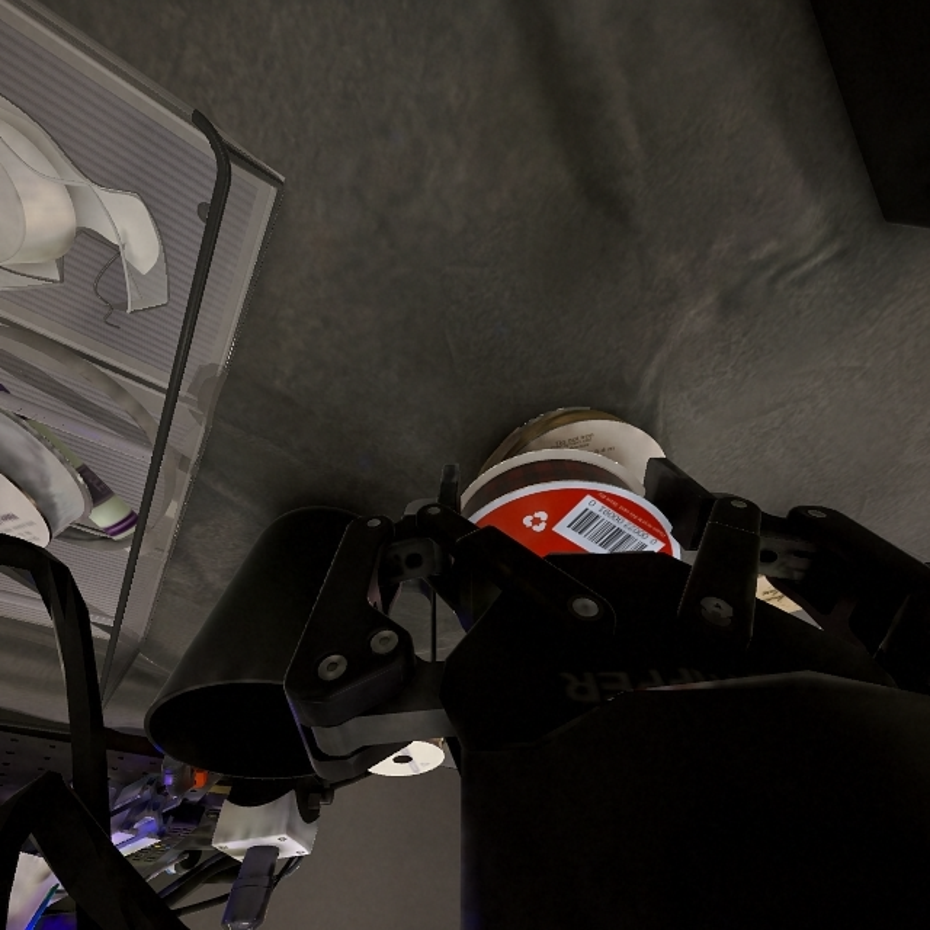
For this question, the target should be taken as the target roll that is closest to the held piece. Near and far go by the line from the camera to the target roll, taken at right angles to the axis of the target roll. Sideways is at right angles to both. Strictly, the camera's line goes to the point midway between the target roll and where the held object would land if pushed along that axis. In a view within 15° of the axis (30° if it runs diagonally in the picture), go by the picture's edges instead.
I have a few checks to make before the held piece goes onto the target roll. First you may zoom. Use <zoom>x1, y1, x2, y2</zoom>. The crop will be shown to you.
<zoom>330, 310, 700, 680</zoom>
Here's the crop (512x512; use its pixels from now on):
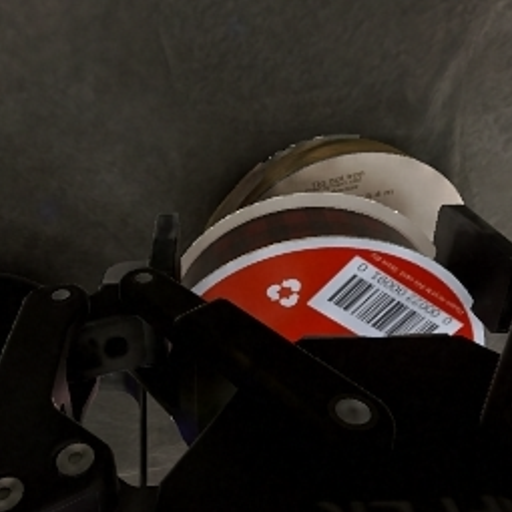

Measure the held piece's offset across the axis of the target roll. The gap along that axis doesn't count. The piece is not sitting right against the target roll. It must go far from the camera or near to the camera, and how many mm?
Far from the camera, by 4.3 mm.

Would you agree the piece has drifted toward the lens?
Yes

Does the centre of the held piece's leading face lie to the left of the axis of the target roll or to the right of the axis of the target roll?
Left

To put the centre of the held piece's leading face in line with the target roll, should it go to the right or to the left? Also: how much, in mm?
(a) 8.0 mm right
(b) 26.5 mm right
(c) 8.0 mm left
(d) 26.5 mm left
a

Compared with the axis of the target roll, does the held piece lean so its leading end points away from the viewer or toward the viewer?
Away

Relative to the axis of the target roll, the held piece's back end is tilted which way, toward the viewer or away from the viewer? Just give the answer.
Toward
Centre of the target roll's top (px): (307, 276)
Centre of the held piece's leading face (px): (301, 318)
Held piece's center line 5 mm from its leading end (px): (304, 328)
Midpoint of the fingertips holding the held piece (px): (300, 220)
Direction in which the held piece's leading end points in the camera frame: [0.02, -0.47, 0.88]
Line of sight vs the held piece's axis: 42°
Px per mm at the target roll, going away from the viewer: 1.9
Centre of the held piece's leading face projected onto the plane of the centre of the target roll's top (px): (285, 276)
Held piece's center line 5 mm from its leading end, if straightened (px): (305, 329)
